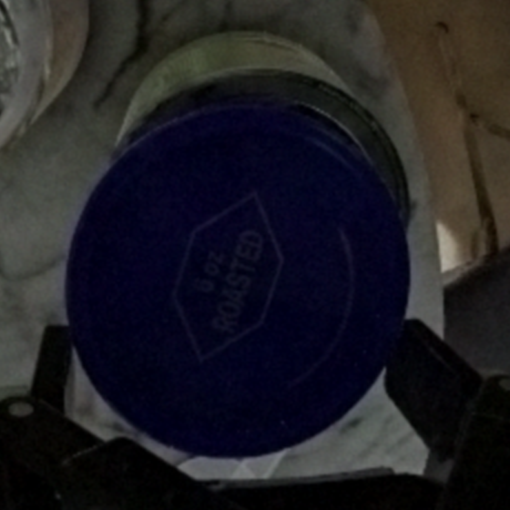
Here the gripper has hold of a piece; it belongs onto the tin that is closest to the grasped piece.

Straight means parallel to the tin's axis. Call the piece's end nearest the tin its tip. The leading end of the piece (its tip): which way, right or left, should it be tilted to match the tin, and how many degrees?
Right, 15°
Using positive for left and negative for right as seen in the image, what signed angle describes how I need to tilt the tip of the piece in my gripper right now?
-15°
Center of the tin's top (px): (256, 227)
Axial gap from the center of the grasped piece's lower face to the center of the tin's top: 18.0 mm
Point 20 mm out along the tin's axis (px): (261, 264)
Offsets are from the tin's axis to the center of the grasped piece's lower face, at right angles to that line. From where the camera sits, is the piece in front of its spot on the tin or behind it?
behind
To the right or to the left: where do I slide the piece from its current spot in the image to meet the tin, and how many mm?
To the right, 5.0 mm
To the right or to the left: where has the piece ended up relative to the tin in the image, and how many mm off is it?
To the left, 5.0 mm
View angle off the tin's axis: 26 deg
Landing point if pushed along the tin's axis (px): (240, 251)
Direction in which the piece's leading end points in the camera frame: [-0.04, -0.07, 1.00]
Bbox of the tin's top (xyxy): [97, 68, 410, 357]
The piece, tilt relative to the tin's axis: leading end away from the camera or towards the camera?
Away
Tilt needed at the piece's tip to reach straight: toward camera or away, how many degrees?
Toward, 19°
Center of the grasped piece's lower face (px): (243, 285)
